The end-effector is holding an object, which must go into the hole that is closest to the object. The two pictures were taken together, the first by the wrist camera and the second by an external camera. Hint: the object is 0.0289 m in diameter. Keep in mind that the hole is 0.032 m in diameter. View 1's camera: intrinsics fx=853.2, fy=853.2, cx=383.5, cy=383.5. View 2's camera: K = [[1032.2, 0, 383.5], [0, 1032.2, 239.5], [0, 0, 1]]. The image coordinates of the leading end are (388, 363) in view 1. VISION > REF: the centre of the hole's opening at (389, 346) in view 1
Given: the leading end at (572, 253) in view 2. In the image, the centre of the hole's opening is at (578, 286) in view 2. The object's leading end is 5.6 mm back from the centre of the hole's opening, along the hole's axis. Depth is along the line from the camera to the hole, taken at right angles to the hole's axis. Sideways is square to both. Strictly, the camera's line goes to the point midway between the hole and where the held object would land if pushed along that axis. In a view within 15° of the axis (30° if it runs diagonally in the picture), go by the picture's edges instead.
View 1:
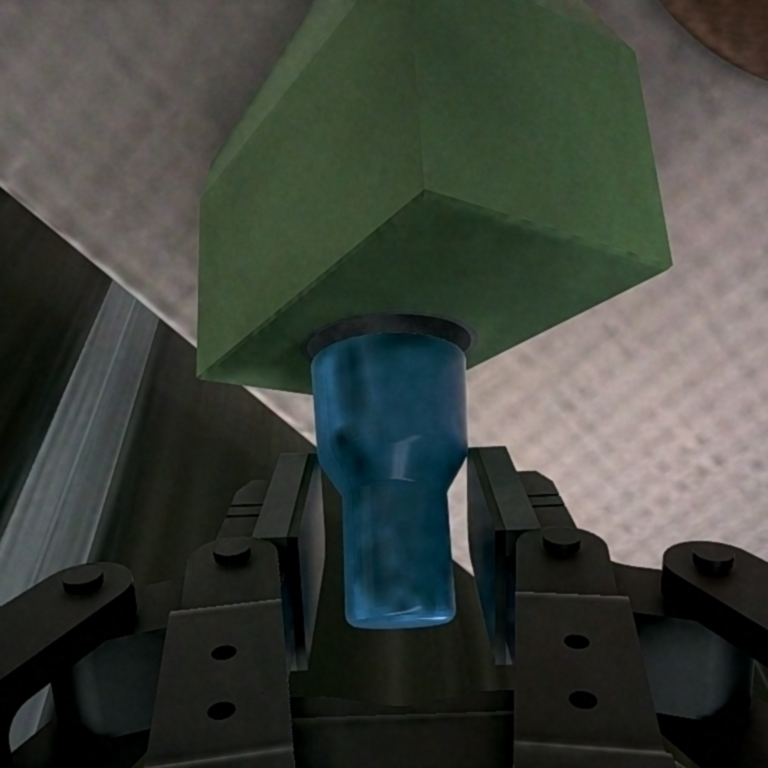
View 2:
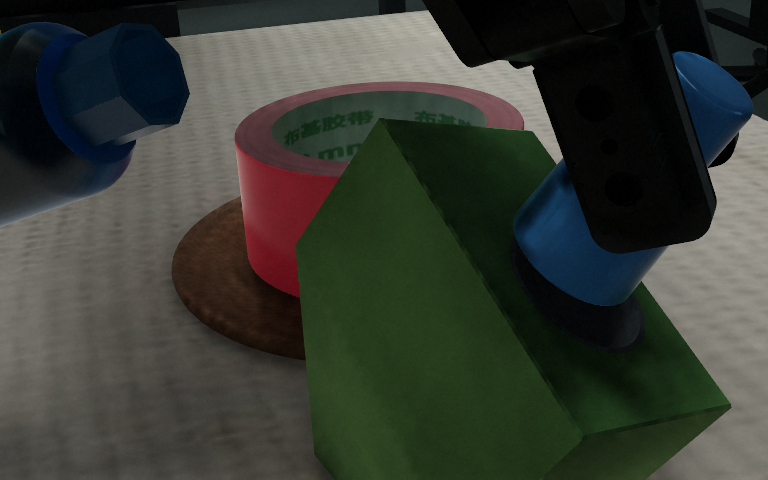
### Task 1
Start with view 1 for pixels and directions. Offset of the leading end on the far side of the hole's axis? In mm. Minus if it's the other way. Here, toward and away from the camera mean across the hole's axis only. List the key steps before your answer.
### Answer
View 1: leading end at (388, 363), hole at (389, 346)
View 2: leading end at (572, 253), hole at (578, 286)
Let g be the gap along the axis, d the offset away from view 1's camera, and s the offset to the right in view 1
s ≈ -0.3 mm
In view 1 it looks 3.2 mm out along the axis: 0.93 g + 0.36 d = 3.2
In view 2 it looks -5.6 mm across the axis (right is positive): 0.99 d - 0.15 s = -5.6
Solving: g = 5.6 mm, d = -5.7 mm
Final answer: -5.7

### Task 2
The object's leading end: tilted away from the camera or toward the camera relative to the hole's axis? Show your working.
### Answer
Leading end at (388, 363)
30 mm back along its center line: (396, 522)
If it were straight, that would be at (397, 523)
The difference has a component of 1.2 px toward the camera
At about 0.93 px/mm, that's 1.2 / 0.93 = 1.3 mm
Its back end leans asin(1.3 / 30) = 2° that way, so its leading end points away from the camera
Final answer: away

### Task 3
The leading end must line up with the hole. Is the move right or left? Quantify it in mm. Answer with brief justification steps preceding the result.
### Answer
Leading end at (388, 363), hole at (389, 346)
Gap along the axis ≈ 5.6 mm
Pushed straight in, it lands at (386, 336)
Its miss has a component of 1.8 px left
Scale that way ≈ 5.18 px/mm
Offset = 1.8 / 5.18 = 0.3 mm
Final answer: right, 0.3 mm

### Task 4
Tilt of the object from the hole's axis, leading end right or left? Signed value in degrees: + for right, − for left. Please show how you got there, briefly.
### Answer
Leading end at (388, 363)
30 mm back along its center line: (396, 522)
If it were straight, that would be at (397, 523)
The difference has a component of 1.3 px left
At about 5.69 px/mm, that's 1.3 / 5.69 = 0.2 mm
Its back end leans asin(0.2 / 30) = 0° that way
Final answer: 0

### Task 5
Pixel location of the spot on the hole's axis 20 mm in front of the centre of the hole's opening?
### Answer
(394, 445)

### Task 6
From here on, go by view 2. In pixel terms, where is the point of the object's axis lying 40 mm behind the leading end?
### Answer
(690, 109)

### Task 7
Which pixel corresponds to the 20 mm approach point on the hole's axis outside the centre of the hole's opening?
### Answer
(637, 224)

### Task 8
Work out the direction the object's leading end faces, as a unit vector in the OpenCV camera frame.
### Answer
[-0.45, 0.68, 0.58]

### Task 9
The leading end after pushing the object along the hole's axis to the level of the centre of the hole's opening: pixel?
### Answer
(556, 271)
